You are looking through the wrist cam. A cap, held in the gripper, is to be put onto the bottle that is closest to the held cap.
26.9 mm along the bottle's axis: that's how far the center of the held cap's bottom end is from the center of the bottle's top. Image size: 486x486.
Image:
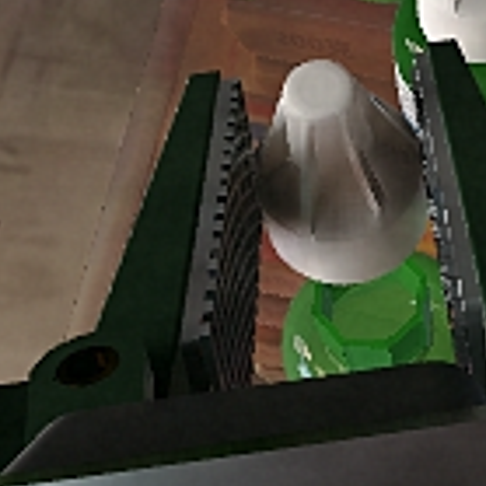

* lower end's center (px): (347, 206)
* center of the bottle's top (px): (369, 293)
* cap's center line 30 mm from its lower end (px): (326, 119)
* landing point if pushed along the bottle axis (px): (364, 267)
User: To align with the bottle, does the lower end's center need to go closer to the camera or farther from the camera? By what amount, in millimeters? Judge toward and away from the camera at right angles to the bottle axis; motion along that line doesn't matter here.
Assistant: closer, 5.0 mm
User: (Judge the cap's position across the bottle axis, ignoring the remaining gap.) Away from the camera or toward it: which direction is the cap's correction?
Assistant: Toward the camera.
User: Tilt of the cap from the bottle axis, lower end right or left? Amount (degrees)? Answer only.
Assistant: 0 degrees
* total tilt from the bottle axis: 1 degree
